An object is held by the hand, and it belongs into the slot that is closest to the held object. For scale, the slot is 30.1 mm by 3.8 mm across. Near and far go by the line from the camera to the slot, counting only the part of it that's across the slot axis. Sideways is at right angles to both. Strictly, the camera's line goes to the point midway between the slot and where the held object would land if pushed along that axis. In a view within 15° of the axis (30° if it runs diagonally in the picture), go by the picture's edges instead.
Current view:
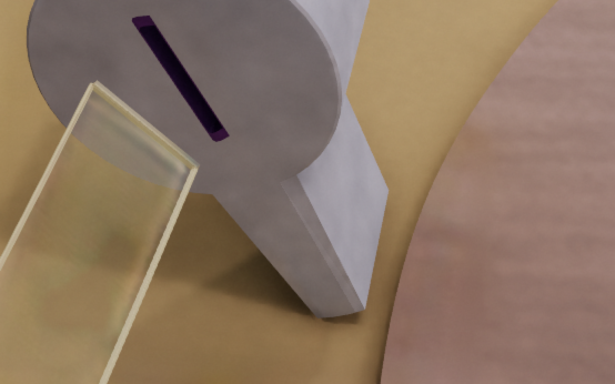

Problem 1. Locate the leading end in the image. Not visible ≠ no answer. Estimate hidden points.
[147, 121]
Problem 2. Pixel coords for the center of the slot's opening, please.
[182, 80]
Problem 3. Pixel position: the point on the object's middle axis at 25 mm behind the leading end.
[107, 203]
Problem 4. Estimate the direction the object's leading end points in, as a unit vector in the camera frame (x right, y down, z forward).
[0.19, -0.67, 0.72]
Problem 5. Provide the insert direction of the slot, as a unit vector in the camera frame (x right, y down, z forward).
[0.16, -0.68, 0.72]
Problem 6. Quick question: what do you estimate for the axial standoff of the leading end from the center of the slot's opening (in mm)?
7.2
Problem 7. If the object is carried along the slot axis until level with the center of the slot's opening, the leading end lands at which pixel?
[156, 99]
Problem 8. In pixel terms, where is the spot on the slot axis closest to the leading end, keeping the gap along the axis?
[173, 102]
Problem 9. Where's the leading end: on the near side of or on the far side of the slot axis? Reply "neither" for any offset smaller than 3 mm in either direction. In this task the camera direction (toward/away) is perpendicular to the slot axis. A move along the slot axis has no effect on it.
Far side
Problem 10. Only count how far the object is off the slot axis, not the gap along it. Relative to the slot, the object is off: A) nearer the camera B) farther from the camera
B
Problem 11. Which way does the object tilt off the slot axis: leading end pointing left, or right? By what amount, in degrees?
1 degree right
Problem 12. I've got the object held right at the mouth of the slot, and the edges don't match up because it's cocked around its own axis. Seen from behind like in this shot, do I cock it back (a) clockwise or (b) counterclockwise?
a
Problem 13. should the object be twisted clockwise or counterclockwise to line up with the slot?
clockwise
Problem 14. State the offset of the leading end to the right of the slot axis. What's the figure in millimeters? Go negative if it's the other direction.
-3.4
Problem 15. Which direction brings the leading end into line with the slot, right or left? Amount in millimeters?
3.4 mm right
